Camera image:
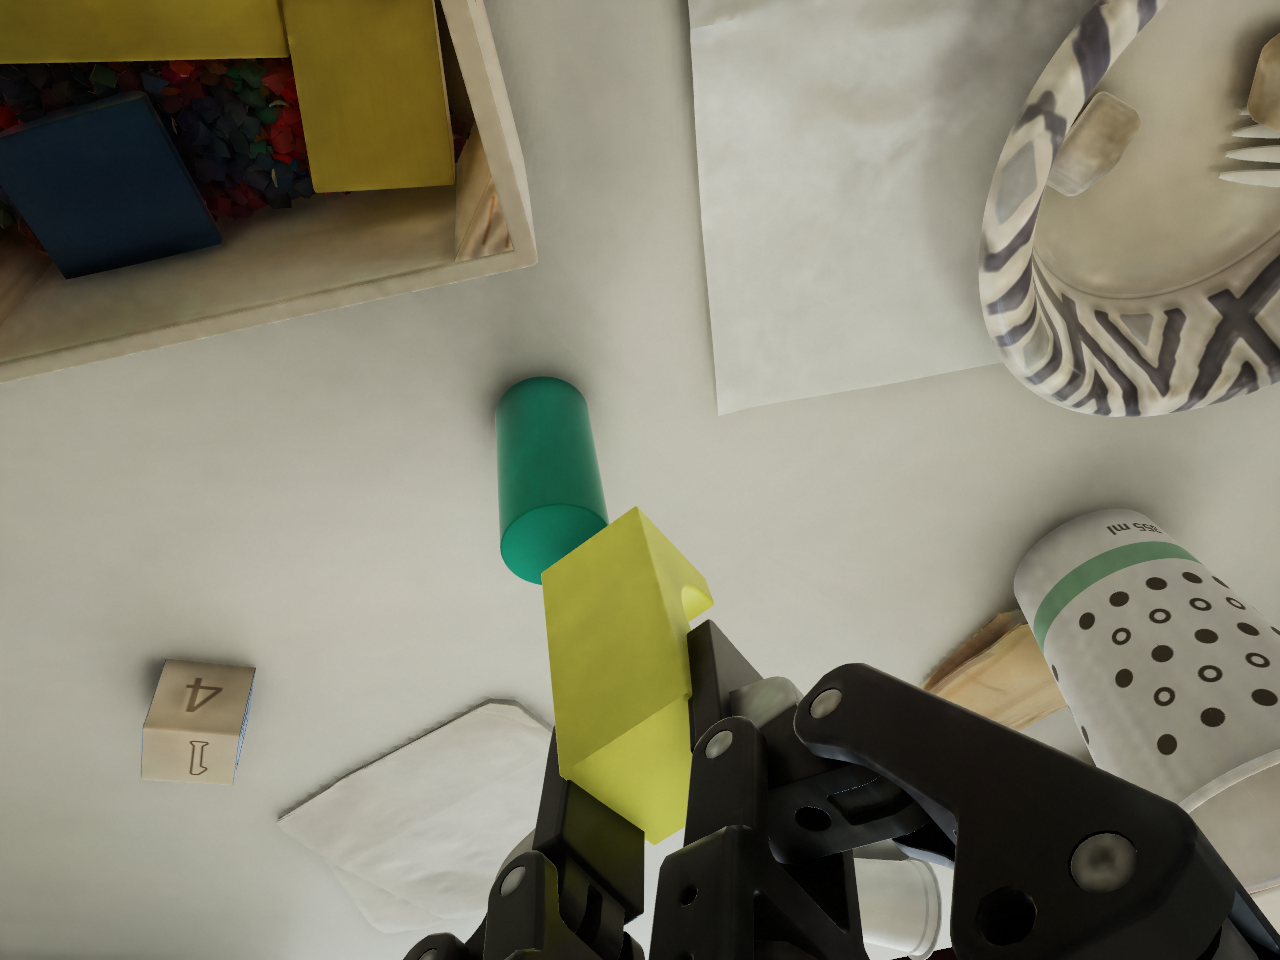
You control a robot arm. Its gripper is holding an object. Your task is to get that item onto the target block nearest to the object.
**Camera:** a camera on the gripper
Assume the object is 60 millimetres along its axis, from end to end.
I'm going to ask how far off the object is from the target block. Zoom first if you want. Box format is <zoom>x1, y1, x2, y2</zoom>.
<zoom>320, 380, 840, 900</zoom>
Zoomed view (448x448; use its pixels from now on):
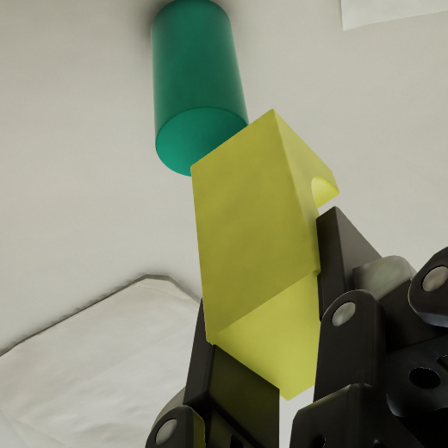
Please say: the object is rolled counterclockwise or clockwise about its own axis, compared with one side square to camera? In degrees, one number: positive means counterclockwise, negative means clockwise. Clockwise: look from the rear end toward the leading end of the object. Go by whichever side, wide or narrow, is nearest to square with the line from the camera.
27
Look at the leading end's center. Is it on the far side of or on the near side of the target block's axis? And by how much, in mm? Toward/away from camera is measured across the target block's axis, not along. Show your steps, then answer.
Leading end at (262, 169), target block at (204, 143)
Gap along the axis ≈ 16.4 mm
Pushed straight on, it lands at (255, 130)
Its miss has a component of 5.4 px to the near side
Scale that way ≈ 2.5 px/mm
Offset = 5.4 / 2.5 = 2.2 mm
Answer: near side, 2.2 mm
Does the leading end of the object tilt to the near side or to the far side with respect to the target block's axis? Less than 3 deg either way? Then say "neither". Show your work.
If it were straight, the object would be seen about 45° from end-on
It's seen about 38° from end-on
Its rear end leans 45 - 38 = 7° to the near side, so its leading end points to the far side
Answer: far side
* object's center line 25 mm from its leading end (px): (275, 228)
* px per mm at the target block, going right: 3.4
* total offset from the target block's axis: 15.7 mm
